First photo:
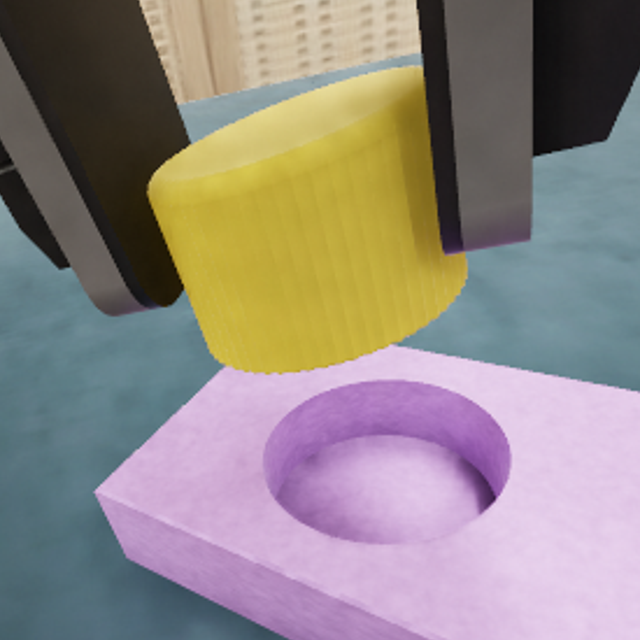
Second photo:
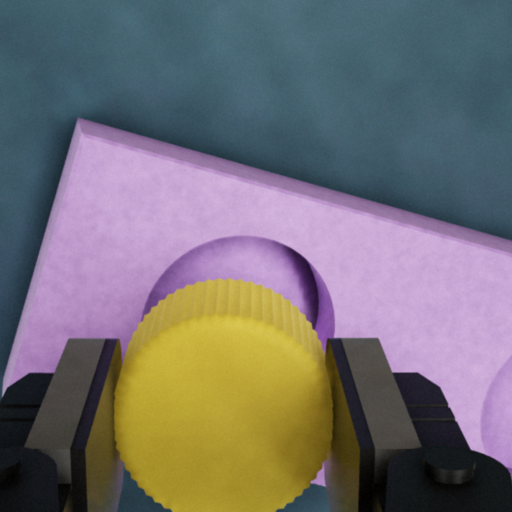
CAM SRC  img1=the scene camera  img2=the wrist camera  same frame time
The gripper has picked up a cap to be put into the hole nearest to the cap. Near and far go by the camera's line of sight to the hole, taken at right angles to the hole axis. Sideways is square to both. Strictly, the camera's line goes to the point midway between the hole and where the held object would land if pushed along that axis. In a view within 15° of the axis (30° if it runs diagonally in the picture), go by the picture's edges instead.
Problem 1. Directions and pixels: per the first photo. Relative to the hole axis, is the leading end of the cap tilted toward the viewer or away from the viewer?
Toward
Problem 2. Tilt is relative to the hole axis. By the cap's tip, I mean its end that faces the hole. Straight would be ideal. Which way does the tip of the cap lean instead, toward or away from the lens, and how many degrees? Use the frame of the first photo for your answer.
Toward the lens, 4°
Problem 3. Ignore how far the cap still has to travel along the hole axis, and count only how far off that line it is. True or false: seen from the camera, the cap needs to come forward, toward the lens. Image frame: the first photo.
True
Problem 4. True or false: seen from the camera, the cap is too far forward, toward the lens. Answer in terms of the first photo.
False
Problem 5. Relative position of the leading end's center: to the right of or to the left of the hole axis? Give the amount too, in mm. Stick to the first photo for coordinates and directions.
Left, 5 mm
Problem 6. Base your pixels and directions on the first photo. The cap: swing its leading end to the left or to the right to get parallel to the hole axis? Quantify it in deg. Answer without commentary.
Left, 10°
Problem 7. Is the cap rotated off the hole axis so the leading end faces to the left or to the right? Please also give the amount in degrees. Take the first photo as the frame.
Right, 10°
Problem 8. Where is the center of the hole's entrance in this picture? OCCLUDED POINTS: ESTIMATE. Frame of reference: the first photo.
(381, 450)
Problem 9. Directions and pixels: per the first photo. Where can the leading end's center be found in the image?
(329, 302)
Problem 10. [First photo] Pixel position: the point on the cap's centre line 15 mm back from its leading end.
(294, 163)
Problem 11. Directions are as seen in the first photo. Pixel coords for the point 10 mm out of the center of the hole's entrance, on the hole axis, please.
(380, 390)
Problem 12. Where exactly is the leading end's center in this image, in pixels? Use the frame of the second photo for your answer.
(225, 375)
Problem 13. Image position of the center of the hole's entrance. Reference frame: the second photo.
(238, 331)
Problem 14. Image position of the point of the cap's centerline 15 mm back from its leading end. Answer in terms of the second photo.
(223, 414)
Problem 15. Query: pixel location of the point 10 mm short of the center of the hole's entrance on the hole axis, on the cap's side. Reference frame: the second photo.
(249, 352)
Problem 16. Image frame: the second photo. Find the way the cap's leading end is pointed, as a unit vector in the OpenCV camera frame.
[0.03, -0.21, 0.98]
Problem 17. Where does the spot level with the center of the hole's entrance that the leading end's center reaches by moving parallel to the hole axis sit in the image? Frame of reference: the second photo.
(204, 327)
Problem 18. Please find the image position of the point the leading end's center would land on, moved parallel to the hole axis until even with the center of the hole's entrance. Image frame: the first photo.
(340, 443)
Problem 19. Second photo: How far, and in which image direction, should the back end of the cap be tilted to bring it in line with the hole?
9° to the right
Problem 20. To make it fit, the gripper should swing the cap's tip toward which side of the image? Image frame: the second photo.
Left
